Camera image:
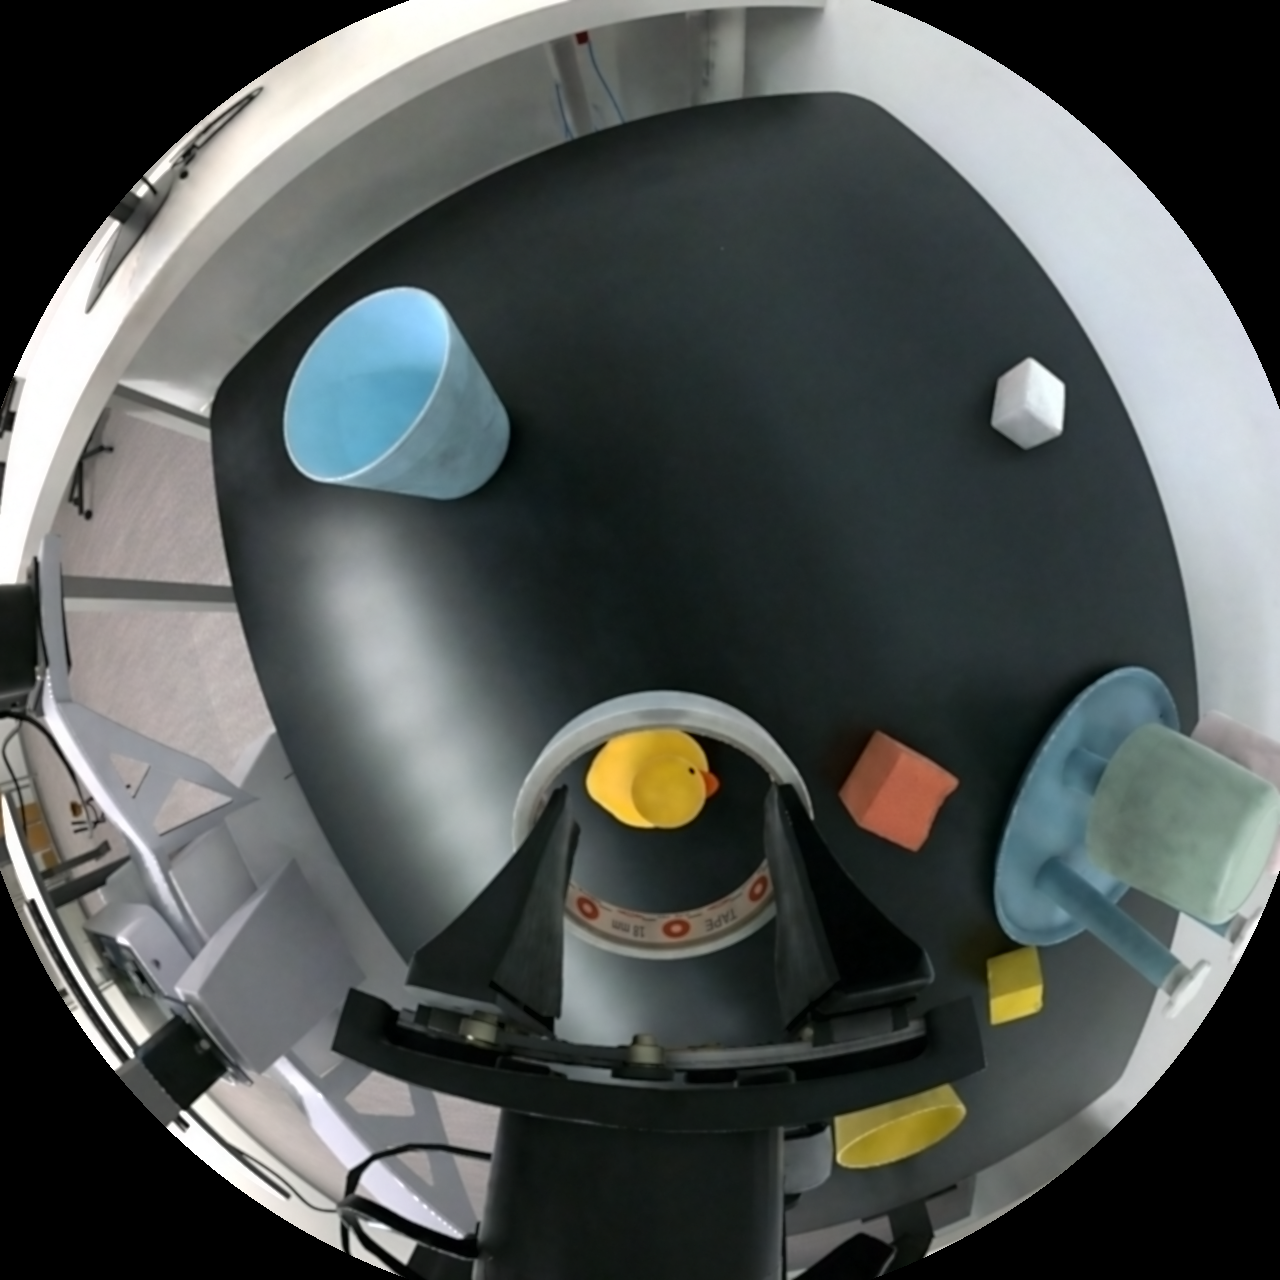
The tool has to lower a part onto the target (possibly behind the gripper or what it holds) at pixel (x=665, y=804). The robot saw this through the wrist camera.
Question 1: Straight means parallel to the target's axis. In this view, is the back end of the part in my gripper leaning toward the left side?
No
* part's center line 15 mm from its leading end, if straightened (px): (659,846)
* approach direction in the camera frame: [0.11, -0.06, 0.99]
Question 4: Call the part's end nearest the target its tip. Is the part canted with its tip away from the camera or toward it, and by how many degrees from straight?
Tip toward the camera, 3°
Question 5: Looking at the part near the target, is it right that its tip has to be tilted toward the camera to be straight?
No
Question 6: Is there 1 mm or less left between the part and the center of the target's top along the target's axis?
no
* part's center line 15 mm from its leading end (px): (664,848)
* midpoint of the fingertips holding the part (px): (667,807)
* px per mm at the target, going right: 2.8
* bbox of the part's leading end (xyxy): [525, 691, 796, 925]
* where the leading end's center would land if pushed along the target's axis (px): (665,803)
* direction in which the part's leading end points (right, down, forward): [0.02, -0.12, 0.99]
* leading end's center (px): (662,824)
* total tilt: 6°
